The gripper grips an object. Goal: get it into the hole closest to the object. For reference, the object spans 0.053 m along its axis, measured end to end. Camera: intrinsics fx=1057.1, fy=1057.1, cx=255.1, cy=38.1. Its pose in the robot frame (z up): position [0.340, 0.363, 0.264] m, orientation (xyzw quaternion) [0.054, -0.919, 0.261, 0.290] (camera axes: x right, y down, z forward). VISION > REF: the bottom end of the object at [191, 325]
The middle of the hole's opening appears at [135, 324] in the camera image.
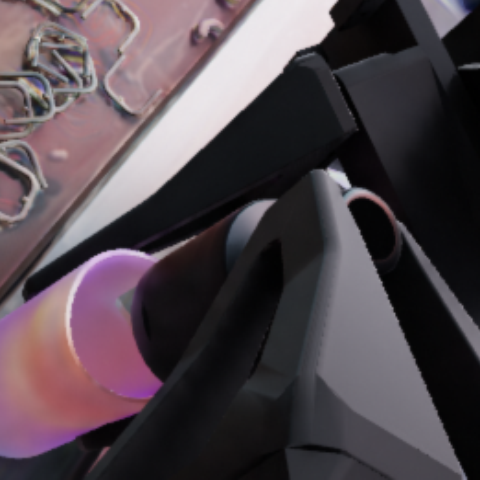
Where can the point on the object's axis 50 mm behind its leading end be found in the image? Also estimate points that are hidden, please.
[359, 234]
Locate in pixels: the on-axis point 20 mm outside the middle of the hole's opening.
[187, 296]
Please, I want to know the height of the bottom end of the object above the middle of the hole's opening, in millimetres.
12.3 mm
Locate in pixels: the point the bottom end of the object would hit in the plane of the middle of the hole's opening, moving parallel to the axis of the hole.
[159, 341]
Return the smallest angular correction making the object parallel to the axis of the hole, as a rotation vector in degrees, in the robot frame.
[-2, 1, 0]
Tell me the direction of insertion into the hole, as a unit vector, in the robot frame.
[0.00, 0.00, -1.00]
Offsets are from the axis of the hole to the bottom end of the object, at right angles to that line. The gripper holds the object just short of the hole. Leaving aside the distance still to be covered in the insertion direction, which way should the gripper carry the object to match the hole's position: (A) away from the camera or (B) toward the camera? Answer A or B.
B
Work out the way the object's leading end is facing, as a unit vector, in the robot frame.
[0.02, 0.03, -1.00]
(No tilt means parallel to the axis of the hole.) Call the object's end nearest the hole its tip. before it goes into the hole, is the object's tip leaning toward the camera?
yes
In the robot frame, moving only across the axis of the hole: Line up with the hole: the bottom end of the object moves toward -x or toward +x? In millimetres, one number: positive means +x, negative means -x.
5.5
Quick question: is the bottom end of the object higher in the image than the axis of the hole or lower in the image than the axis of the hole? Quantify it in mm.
lower, 5.2 mm
